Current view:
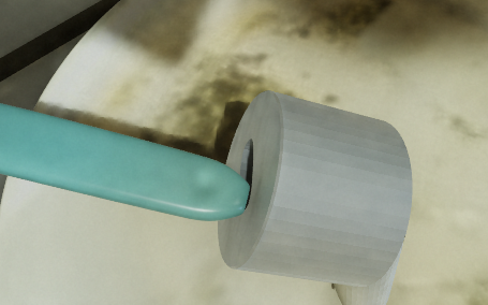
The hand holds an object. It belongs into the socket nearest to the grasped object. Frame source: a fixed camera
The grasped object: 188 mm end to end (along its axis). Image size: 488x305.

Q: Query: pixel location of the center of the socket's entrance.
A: (246, 174)

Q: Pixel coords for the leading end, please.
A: (247, 199)

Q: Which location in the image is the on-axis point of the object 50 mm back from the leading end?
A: (39, 147)

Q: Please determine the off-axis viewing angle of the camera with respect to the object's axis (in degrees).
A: 87°

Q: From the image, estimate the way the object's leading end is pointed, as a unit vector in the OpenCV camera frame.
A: [0.96, 0.26, 0.05]

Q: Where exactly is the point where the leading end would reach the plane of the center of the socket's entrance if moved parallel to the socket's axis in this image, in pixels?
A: (256, 201)

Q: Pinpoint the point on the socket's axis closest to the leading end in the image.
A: (237, 172)

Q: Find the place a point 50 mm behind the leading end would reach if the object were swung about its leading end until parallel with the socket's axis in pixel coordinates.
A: (22, 156)

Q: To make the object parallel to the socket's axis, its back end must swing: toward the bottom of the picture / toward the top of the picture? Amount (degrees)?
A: Down, 3°

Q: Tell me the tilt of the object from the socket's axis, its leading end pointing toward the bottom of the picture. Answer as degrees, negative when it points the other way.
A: 3

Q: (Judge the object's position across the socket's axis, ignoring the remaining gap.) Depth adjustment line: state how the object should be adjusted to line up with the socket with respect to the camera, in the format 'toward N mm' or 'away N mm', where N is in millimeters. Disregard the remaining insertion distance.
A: away 12 mm

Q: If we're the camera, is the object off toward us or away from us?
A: toward us

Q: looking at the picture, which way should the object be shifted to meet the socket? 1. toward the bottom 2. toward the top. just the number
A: 2

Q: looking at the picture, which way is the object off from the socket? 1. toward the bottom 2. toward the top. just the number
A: 1

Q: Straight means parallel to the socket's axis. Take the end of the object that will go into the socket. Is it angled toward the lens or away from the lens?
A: Toward the lens

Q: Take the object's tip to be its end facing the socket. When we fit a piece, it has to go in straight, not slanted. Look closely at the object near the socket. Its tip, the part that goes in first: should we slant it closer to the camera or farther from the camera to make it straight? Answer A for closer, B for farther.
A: B
